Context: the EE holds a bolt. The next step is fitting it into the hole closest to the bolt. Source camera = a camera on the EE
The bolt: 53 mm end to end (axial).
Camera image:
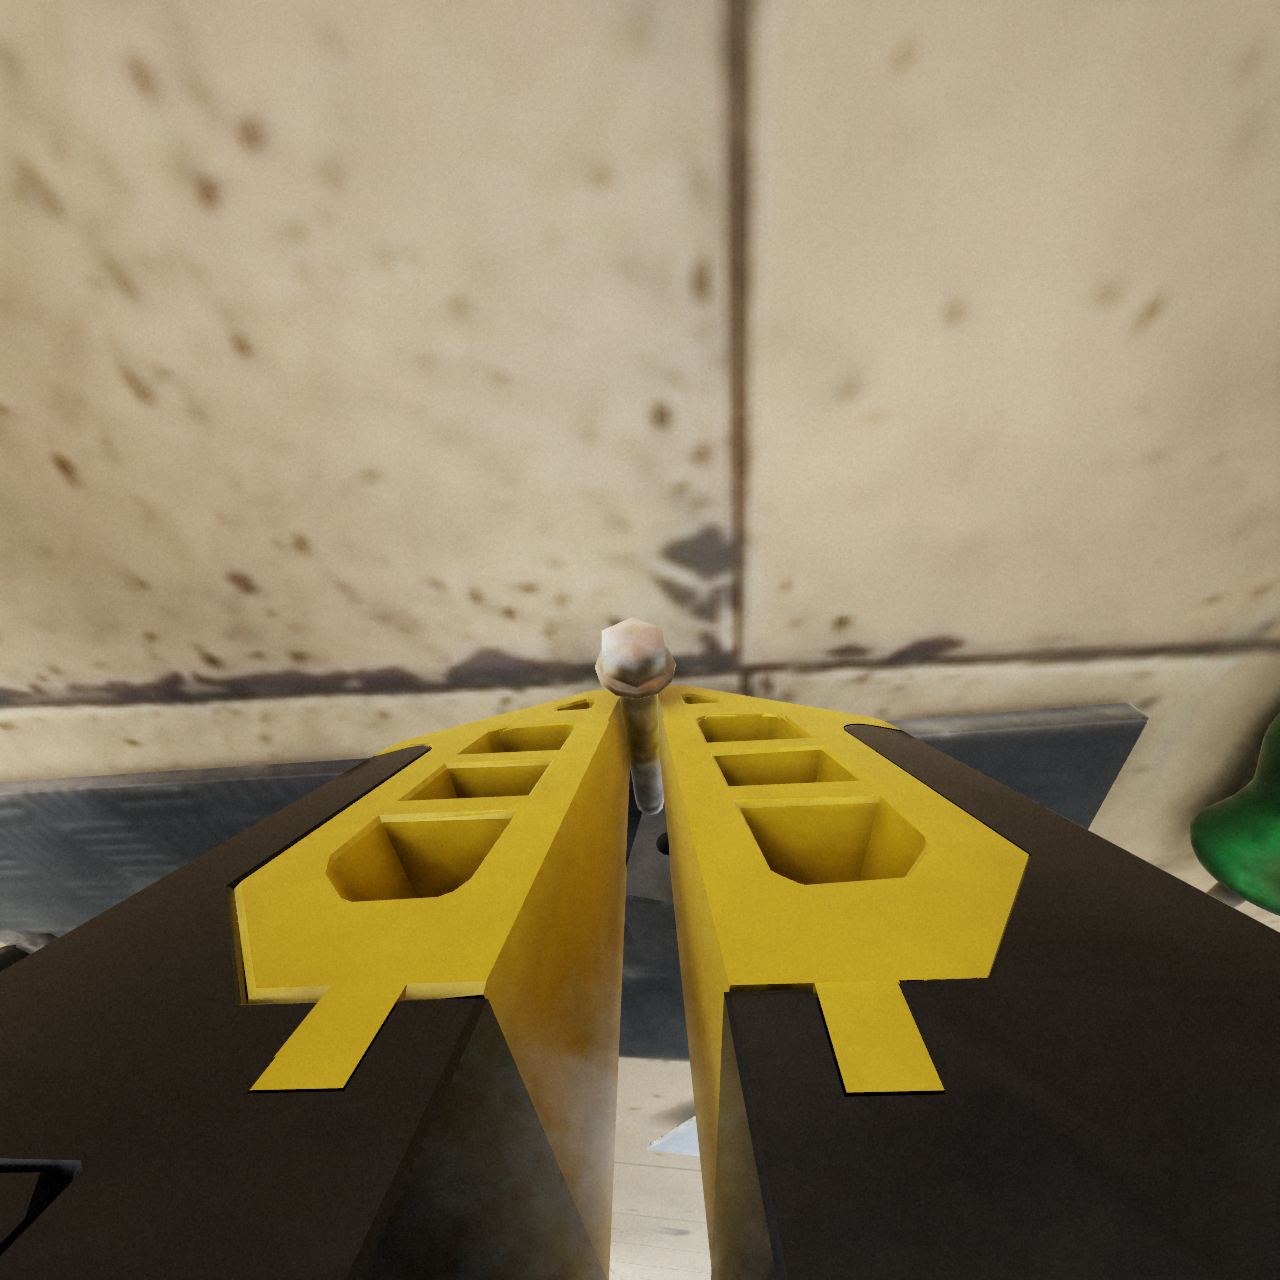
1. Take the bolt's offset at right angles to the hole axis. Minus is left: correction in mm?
2.4 mm
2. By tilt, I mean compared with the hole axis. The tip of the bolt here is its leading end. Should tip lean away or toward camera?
toward
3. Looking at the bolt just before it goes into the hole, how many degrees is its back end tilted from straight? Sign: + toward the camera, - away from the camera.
+16.2°
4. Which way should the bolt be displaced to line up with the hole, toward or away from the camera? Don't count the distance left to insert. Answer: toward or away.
away
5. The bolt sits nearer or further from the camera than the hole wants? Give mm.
Nearer, 2.5 mm.
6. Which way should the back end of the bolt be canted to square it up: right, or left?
It should be canted left.
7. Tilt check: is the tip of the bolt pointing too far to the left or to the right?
left
